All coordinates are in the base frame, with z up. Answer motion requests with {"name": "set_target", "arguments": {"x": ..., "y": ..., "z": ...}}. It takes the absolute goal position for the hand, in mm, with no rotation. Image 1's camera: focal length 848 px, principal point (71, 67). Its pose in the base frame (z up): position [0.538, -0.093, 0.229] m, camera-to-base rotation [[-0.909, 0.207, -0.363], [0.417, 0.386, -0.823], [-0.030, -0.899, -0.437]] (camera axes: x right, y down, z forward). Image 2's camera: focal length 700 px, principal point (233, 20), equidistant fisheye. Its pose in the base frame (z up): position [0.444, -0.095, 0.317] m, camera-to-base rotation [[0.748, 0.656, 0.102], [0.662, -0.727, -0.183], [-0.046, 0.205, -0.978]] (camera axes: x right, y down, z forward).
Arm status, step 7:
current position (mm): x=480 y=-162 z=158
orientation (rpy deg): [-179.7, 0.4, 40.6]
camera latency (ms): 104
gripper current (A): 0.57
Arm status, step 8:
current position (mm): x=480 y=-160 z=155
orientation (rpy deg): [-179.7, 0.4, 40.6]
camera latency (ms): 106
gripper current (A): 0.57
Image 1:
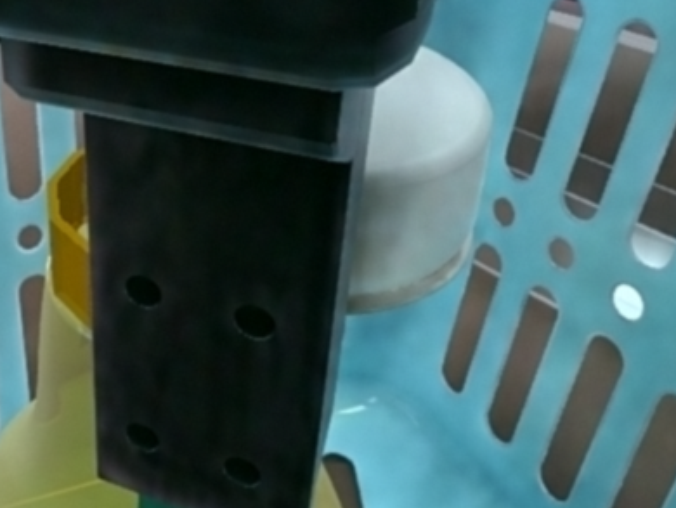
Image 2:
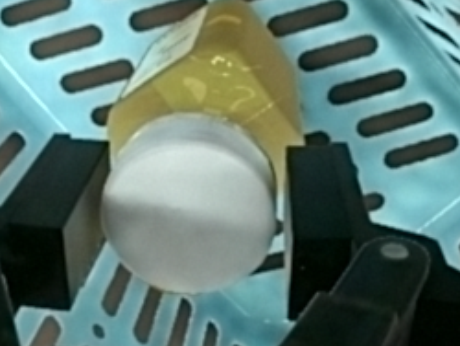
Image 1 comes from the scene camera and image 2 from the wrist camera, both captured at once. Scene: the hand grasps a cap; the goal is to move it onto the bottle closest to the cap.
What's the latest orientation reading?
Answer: [-179.7, 0.4, 40.6]

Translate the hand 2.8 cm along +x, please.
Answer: {"name": "set_target", "arguments": {"x": 508, "y": -160, "z": 155}}

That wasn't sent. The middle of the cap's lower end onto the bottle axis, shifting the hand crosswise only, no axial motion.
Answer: {"name": "set_target", "arguments": {"x": 489, "y": -176, "z": 155}}
